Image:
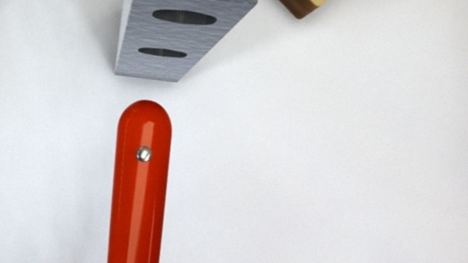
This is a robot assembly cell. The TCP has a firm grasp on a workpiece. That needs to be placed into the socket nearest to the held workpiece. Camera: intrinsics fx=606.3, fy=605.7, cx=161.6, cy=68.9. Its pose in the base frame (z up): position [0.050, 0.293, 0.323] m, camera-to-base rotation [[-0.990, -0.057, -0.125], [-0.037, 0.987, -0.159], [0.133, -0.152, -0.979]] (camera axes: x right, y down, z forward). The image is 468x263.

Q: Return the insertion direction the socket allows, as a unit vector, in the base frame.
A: [-0.07, -1.00, 0.00]
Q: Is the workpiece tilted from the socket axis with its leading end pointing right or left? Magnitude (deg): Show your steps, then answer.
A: Leading end at (147, 100)
30 mm back along its center line: (138, 194)
If it were straight, that would be at (136, 194)
The difference has a component of 1.9 px right
At about 3.19 px/mm, that's 1.9 / 3.19 = 0.6 mm
Its back end leans asin(0.6 / 30) = 1° that way, so its leading end points left
=> Left, 1°
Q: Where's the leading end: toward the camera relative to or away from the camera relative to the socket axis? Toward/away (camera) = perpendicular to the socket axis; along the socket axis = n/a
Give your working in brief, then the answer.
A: Leading end at (147, 100), socket at (184, 17)
Gap along the axis ≈ 26.2 mm
Pushed straight in, it lands at (155, 21)
Its miss has a component of 6.9 px away from the camera
Scale that way ≈ 0.77 px/mm
Offset = 6.9 / 0.77 = 9.0 mm
=> Away
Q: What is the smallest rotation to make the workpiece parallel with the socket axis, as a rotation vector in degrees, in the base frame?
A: [0, 0, -1]
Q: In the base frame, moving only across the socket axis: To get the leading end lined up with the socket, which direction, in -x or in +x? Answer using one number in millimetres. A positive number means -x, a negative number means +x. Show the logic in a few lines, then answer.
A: Move right ≈ 9.1 mm, along [-0.99, 0.07, 0.12]
Move away from the camera ≈ -8.9 mm, along [-0.12, 0.01, -0.99]
x: 9.1 × -0.99 + -8.9 × -0.12 = -7.9 mm
=> 7.9
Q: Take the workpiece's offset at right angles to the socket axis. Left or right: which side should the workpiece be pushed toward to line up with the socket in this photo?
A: right
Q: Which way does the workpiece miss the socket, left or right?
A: left
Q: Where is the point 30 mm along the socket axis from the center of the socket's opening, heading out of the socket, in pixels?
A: (174, 112)
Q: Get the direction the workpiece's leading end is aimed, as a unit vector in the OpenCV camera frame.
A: [0.08, -0.98, 0.17]
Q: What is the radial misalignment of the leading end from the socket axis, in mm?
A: 12.7 mm
